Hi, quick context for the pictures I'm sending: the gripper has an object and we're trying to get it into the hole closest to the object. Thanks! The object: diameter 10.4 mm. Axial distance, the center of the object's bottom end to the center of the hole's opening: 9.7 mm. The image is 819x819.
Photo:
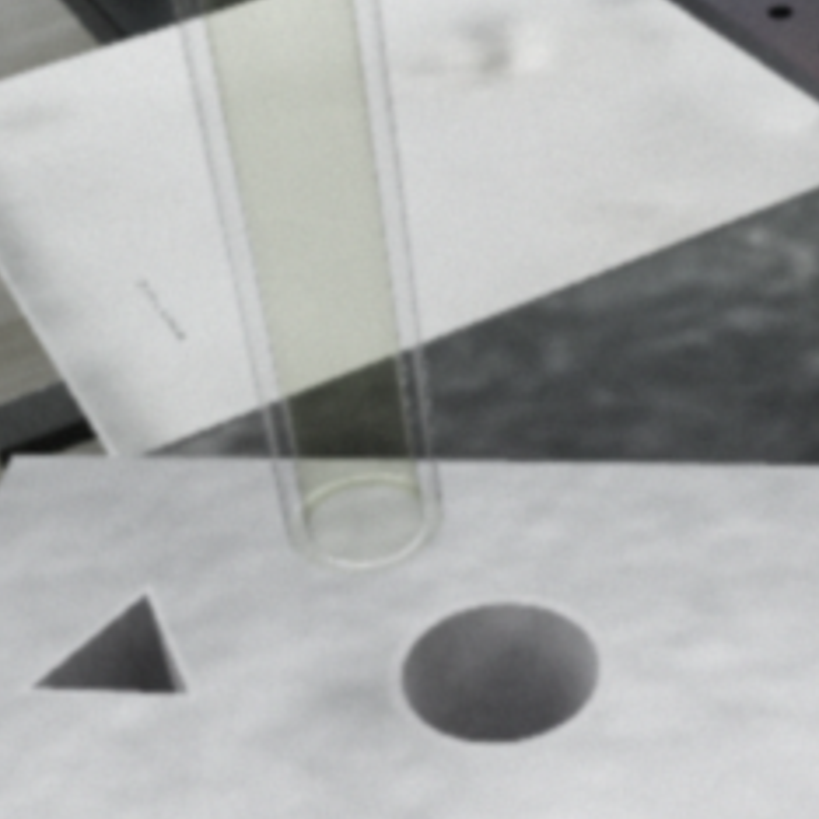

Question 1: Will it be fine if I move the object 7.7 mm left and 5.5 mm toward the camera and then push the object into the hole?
No. That move goes the wrong way. Shift the object 7.7 mm right and 5.5 mm toward the camera. Then slide it straight in.
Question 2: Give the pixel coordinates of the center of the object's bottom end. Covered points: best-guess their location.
[365, 525]
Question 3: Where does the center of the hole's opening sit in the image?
[499, 670]
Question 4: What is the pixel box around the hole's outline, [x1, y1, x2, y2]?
[401, 603, 599, 743]
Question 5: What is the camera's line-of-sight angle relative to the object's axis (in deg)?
51
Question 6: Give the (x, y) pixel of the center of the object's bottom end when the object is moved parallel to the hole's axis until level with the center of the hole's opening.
[383, 631]
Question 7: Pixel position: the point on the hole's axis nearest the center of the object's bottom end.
[489, 563]
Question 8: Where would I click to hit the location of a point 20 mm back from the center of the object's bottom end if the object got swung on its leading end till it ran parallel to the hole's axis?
[320, 255]
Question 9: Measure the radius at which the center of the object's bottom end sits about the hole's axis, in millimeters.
9.4
